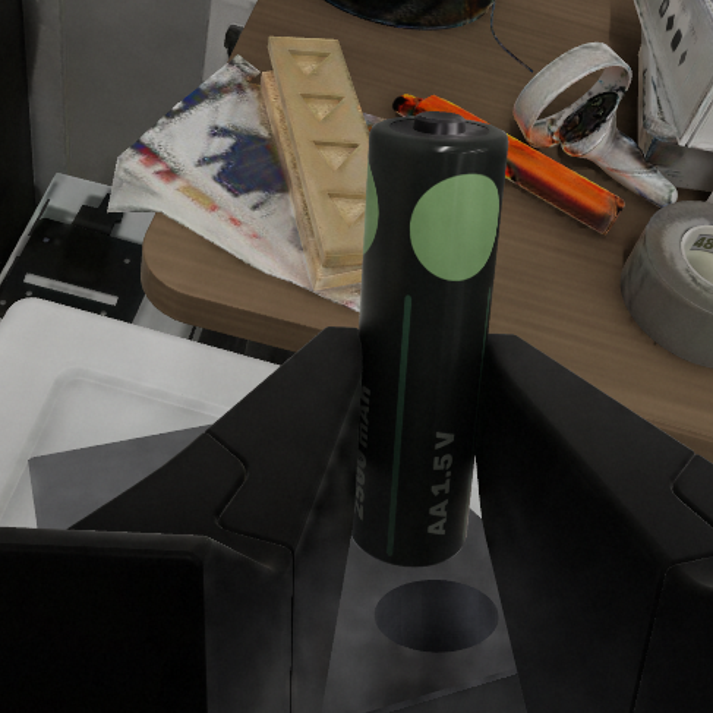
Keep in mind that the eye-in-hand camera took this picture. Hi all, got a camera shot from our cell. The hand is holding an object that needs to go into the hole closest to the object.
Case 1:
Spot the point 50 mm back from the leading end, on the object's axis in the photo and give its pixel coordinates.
[439, 122]
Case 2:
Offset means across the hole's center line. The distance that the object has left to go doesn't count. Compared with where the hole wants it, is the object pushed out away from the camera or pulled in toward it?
Pushed out
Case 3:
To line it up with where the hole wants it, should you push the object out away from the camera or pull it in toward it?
Pull in
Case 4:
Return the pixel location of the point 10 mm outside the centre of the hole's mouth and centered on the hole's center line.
[433, 539]
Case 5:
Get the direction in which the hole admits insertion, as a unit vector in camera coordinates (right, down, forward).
[0.05, 0.96, 0.26]
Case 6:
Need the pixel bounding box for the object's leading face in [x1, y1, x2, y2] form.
[348, 500, 465, 571]
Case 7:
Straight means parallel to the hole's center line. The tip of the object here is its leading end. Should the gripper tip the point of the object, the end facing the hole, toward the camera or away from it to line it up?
Toward the camera
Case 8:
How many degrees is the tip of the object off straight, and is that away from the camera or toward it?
6°, away from the camera
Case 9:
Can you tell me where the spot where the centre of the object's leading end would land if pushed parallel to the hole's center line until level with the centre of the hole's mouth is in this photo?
[409, 605]
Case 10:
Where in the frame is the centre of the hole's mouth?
[435, 613]
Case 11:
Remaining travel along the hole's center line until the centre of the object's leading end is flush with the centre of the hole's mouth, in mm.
10 mm
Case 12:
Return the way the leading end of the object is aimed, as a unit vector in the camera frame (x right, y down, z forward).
[-0.03, 0.93, 0.37]
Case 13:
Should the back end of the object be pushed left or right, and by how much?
Left, 6°
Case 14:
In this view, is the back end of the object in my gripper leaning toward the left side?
No
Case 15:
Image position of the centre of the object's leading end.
[406, 534]
